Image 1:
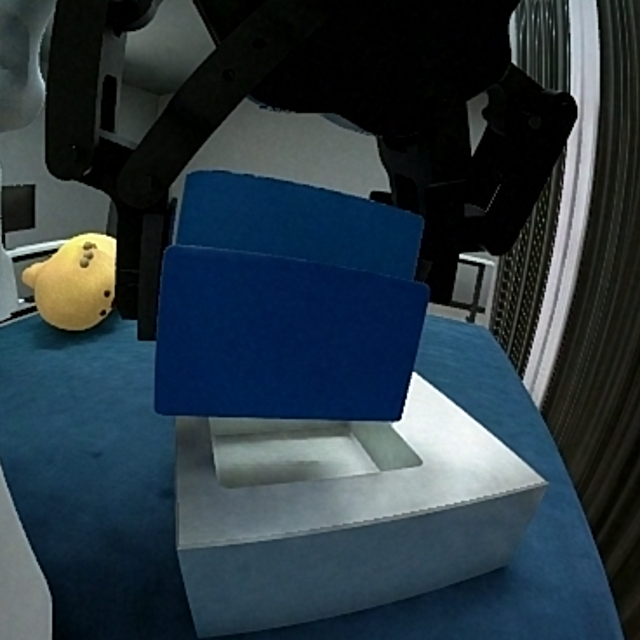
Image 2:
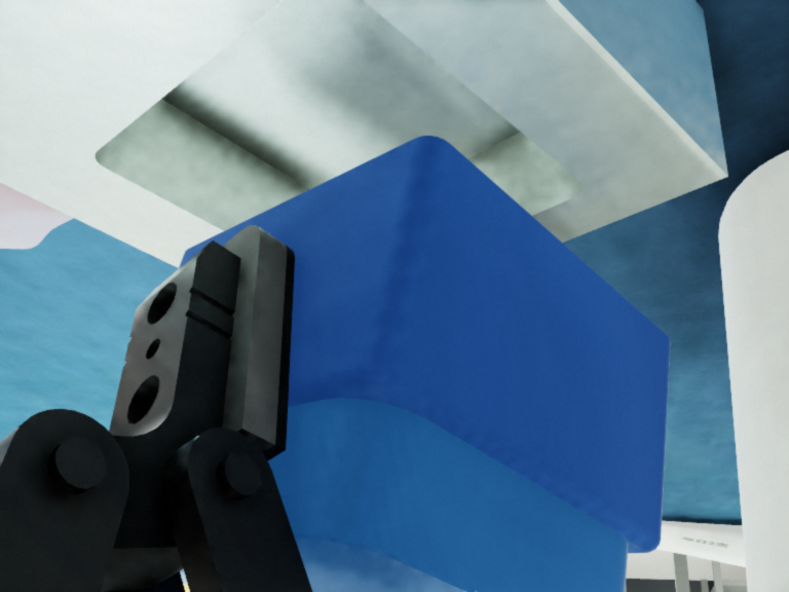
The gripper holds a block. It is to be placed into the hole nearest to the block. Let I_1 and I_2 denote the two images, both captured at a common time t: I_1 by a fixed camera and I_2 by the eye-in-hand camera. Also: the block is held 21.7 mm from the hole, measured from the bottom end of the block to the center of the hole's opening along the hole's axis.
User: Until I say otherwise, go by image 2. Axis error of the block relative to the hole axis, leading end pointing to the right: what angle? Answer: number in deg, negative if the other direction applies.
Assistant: 8
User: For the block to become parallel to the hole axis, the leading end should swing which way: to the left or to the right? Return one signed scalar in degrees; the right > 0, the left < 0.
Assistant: -8
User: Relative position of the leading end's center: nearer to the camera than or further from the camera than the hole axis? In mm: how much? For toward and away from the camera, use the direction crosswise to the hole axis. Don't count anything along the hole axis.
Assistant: 5 mm further
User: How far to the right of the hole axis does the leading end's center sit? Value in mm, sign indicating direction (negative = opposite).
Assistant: 17
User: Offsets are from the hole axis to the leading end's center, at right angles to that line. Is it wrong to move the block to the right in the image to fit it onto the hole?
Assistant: Yes
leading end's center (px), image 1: (264, 378)
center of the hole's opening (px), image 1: (302, 423)
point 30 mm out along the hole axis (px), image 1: (309, 345)
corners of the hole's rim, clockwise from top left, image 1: (205, 390), (352, 383), (426, 465), (218, 489)
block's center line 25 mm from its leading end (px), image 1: (275, 299)
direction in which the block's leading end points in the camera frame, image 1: [-0.16, 0.92, 0.36]
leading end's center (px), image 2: (421, 296)
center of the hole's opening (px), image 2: (337, 174)
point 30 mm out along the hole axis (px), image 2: (320, 316)
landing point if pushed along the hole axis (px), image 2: (427, 198)
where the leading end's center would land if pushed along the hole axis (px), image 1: (262, 438)
